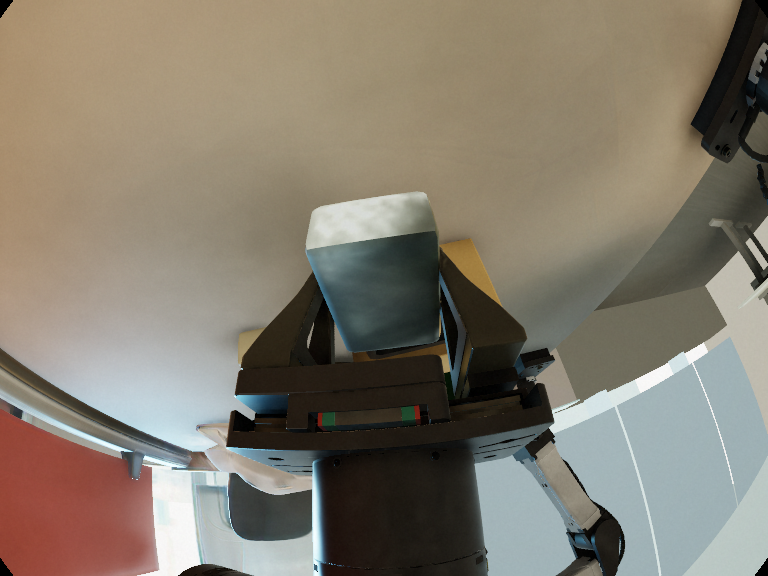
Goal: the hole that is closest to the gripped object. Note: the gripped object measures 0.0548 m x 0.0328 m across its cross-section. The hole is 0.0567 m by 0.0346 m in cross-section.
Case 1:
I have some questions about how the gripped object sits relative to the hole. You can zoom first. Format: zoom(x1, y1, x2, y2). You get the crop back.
zoom(270, 210, 560, 500)
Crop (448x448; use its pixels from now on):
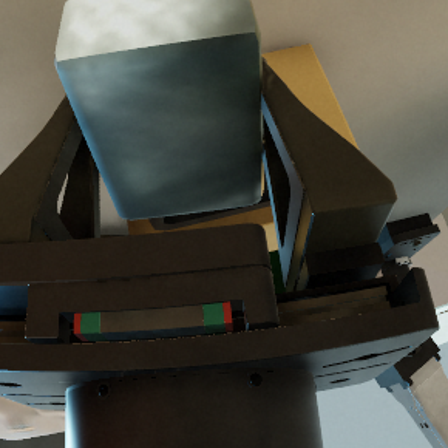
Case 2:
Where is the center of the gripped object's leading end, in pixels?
(188, 182)
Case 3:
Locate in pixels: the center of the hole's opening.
(217, 175)
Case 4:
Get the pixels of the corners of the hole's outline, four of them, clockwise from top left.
(146, 156), (269, 127), (293, 194), (159, 226)
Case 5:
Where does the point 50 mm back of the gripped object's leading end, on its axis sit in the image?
(169, 90)
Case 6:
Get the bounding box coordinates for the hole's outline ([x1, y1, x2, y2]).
[146, 127, 293, 226]
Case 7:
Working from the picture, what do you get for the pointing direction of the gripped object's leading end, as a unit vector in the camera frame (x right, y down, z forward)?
[0.14, 0.66, 0.74]
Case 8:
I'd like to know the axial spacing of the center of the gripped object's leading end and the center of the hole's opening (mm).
17.3 mm
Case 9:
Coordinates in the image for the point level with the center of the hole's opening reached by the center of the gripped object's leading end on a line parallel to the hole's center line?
(192, 200)
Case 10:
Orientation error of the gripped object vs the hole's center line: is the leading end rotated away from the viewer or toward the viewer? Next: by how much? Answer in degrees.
toward, 8°
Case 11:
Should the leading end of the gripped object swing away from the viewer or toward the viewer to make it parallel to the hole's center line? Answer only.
away
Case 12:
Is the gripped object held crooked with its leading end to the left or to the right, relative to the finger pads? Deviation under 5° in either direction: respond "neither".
neither
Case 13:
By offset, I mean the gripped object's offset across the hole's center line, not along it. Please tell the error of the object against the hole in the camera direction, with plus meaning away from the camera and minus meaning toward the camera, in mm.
-9.6 mm
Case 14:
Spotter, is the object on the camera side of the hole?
Yes
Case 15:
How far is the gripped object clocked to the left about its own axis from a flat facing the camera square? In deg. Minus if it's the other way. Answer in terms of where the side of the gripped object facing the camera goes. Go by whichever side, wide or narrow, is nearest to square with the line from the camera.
6
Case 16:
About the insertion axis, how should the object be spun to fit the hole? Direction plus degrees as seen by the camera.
CCW 7°
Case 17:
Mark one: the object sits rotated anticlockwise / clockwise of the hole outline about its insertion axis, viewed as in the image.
clockwise
